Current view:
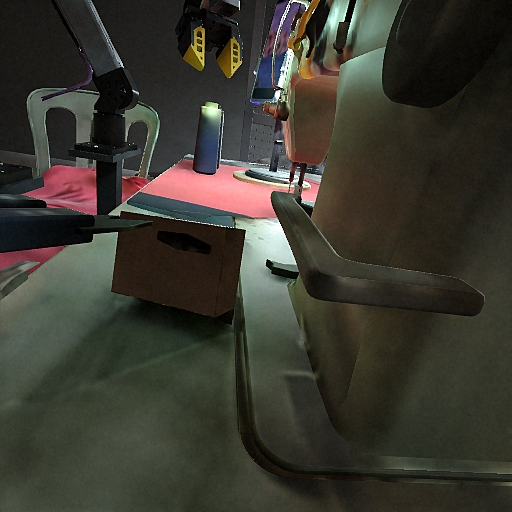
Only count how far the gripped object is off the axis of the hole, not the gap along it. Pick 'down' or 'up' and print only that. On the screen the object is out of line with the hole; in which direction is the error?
up
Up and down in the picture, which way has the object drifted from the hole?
Up
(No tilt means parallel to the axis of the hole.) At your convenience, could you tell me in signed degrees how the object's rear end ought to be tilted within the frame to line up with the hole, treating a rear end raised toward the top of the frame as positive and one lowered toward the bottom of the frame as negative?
+6.4°
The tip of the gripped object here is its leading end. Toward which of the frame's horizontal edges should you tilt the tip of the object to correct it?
Toward the bottom edge
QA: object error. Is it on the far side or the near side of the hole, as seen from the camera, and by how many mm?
Far side, 1 mm
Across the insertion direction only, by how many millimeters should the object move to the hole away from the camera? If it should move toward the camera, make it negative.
-1 mm
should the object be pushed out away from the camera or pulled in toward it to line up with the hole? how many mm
pulled in toward the camera, 1 mm
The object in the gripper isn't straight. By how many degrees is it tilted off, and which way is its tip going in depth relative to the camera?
2.9°, tip toward the camera
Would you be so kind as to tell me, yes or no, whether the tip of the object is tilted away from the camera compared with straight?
No
